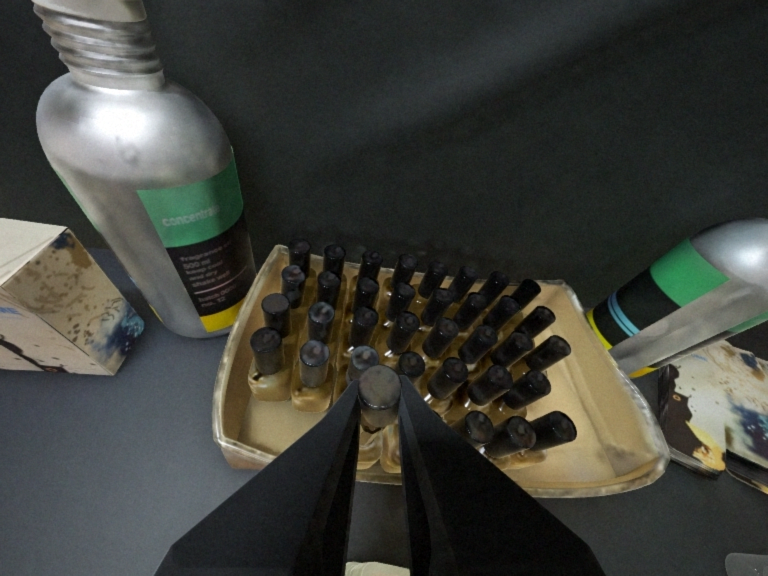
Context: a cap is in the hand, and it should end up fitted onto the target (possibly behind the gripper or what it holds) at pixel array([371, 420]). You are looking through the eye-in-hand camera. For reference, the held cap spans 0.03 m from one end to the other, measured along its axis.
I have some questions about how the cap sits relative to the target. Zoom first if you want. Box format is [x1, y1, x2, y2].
[340, 360, 440, 460]
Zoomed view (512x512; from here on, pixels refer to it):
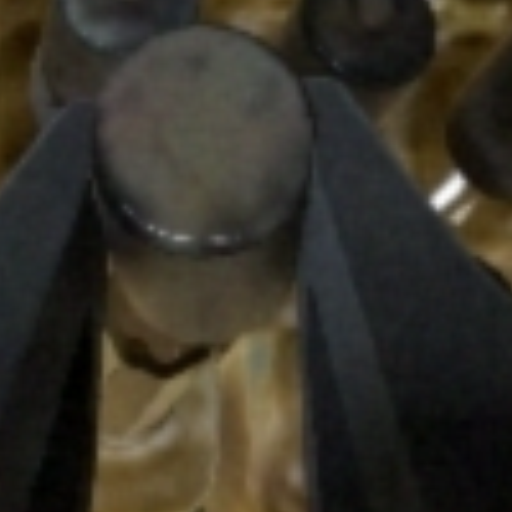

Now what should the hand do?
Tilt the cap's upper end 12 degrees to the right and 4 degrees toward the top of the picture, pivoting on its lower end. Then push it straight on.

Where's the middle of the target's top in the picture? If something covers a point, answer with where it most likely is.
(162, 310)

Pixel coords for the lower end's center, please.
(207, 243)

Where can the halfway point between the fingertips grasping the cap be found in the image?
(201, 154)

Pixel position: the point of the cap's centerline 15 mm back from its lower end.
(204, 192)

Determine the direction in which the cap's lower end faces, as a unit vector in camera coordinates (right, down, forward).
[0.00, 0.60, 0.80]

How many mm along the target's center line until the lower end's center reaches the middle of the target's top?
20 mm

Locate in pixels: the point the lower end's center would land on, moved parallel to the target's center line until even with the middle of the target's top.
(163, 310)

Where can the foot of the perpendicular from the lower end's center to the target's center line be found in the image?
(205, 244)

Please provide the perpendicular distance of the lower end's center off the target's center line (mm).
0
